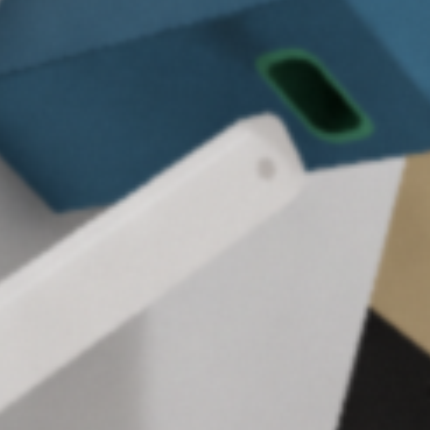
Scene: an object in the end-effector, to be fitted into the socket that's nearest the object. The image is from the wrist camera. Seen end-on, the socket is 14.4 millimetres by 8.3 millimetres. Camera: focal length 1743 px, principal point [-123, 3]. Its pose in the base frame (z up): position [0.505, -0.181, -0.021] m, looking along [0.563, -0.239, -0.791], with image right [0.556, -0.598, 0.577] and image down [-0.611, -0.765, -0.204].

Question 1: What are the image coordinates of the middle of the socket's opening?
[314, 96]
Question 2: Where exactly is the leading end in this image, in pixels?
[285, 146]
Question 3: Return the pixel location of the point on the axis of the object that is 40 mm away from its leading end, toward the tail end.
[72, 295]
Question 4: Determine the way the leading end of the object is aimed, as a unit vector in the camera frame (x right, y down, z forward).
[0.76, -0.41, 0.50]
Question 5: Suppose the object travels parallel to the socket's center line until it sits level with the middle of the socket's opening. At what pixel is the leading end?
[311, 94]
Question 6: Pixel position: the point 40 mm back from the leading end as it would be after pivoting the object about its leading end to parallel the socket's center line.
[166, 393]
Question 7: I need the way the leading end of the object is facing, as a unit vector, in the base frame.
[0.96, -0.26, 0.12]
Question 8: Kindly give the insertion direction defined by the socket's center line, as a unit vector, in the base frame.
[0.99, 0.12, 0.00]
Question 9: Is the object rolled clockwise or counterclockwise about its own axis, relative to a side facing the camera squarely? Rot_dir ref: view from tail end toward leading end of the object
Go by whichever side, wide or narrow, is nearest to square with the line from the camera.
clockwise
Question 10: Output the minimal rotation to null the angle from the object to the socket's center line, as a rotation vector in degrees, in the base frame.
[-1, 7, 22]
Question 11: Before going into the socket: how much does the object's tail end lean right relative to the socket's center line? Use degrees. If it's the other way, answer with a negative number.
-22
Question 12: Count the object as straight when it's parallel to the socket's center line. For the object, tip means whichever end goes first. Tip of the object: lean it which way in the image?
Left
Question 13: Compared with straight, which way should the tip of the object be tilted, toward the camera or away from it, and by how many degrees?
Toward the camera, 8°
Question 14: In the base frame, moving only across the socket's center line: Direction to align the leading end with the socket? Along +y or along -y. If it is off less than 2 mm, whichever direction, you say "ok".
ok
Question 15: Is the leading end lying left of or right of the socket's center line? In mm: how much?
0 mm
